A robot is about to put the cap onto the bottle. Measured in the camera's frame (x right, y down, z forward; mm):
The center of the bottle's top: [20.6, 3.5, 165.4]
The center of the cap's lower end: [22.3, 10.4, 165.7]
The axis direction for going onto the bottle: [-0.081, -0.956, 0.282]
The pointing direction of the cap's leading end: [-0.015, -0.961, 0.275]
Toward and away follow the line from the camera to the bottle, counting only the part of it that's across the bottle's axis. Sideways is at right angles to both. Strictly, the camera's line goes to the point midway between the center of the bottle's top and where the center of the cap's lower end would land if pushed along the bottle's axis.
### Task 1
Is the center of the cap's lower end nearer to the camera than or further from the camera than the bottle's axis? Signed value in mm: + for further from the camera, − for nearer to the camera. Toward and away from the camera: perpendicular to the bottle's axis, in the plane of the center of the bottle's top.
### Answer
2.3

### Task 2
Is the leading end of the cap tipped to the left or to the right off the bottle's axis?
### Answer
right

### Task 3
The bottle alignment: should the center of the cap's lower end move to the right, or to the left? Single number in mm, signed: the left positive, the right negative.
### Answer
0.8
